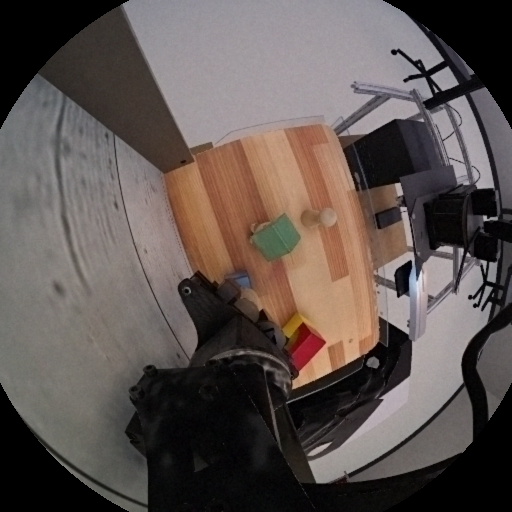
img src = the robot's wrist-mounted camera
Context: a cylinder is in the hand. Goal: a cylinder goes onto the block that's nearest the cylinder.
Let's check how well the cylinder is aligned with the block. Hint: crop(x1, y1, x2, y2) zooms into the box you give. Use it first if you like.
crop(190, 250, 290, 350)
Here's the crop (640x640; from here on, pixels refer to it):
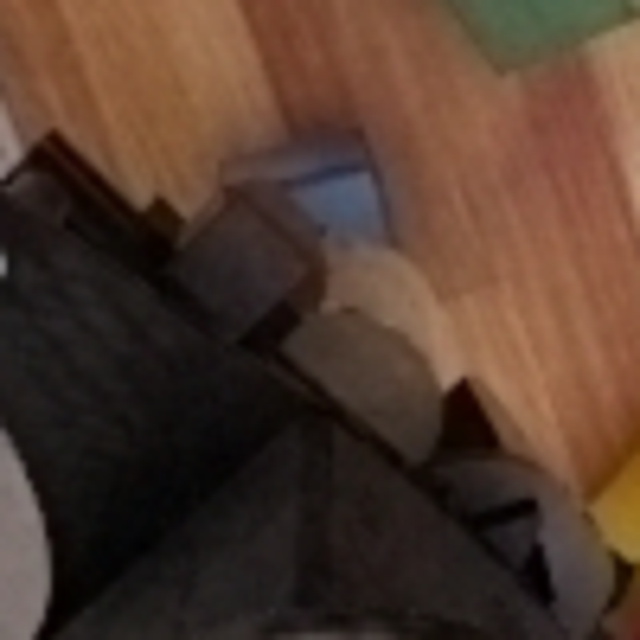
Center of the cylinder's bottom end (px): (342, 325)
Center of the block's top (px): (316, 261)
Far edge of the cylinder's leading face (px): (359, 412)
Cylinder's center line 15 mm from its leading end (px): (336, 366)
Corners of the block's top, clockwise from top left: (211, 201), (377, 158), (418, 317), (258, 359)

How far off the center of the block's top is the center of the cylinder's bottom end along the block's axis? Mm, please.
Can't tell exactly from this far: roughly 13 to 35 mm. A closer look would help.
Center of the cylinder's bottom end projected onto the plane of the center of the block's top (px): (329, 263)

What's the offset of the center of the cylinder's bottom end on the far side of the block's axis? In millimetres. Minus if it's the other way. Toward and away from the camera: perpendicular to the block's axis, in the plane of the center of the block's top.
0.8
